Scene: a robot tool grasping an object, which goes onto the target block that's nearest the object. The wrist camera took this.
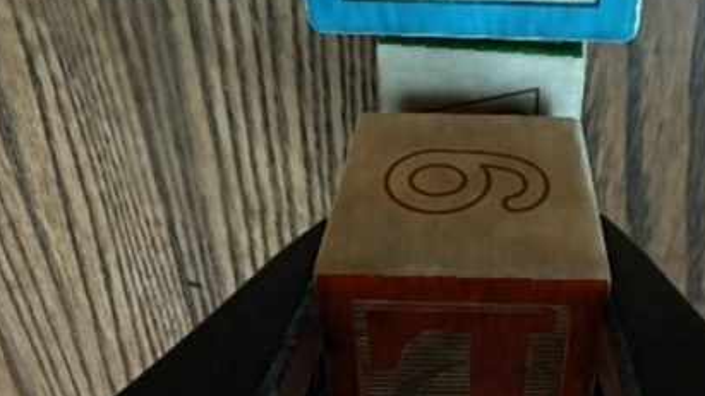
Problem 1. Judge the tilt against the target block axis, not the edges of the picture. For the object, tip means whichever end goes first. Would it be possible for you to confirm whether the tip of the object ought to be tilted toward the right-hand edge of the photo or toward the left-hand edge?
It ought to be tilted toward the right-hand edge.

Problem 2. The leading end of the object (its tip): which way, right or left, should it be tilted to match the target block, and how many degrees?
Right, 7°

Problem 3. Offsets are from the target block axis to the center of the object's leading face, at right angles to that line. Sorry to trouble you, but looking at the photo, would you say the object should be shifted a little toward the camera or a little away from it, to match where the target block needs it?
toward

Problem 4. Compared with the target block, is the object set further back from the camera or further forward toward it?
Further back

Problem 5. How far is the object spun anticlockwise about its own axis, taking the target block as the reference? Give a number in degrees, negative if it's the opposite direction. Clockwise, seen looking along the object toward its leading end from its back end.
-1
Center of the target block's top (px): [477, 138]
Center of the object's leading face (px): [468, 196]
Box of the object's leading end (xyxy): [358, 107, 581, 273]
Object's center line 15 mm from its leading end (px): [465, 273]
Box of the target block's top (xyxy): [373, 41, 587, 224]
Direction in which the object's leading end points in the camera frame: [0.01, -0.51, 0.86]
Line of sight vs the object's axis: 40°

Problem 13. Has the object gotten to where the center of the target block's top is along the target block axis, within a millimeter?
No
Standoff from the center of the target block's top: 7 mm
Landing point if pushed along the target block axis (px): [474, 167]
